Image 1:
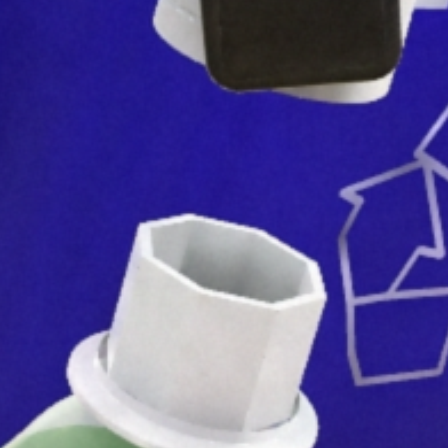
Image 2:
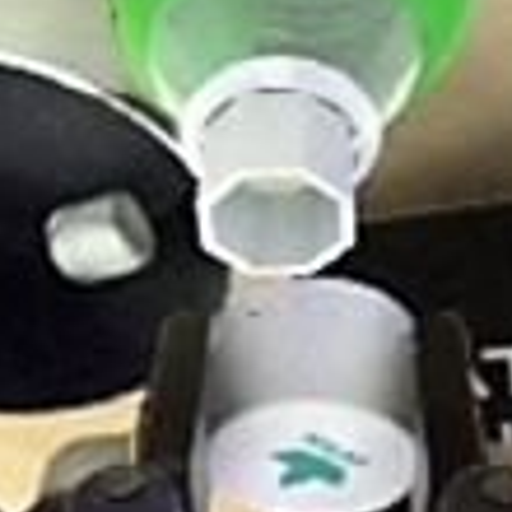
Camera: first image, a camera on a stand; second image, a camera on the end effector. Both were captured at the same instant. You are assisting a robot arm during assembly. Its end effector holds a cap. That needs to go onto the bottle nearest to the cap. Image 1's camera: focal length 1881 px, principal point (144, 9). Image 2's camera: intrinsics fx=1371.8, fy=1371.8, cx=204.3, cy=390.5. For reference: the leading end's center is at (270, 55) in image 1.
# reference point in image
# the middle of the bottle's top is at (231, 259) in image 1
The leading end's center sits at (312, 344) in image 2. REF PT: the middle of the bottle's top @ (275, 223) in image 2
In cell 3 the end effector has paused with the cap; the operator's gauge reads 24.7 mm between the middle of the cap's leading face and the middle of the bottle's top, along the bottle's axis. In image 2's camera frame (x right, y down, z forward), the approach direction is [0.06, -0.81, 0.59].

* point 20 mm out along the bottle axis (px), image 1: (274, 110)
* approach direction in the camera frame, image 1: [-0.25, 0.93, 0.28]
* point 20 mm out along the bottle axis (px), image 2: (271, 325)
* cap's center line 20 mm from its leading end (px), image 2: (311, 463)
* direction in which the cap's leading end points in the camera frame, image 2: [0.05, -0.81, 0.58]
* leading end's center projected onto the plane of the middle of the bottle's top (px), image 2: (315, 216)
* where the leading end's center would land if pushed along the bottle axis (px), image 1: (218, 237)
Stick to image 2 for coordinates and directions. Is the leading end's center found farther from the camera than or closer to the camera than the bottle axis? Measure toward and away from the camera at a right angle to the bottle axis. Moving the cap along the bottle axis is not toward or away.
closer
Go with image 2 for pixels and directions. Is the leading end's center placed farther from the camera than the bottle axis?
no
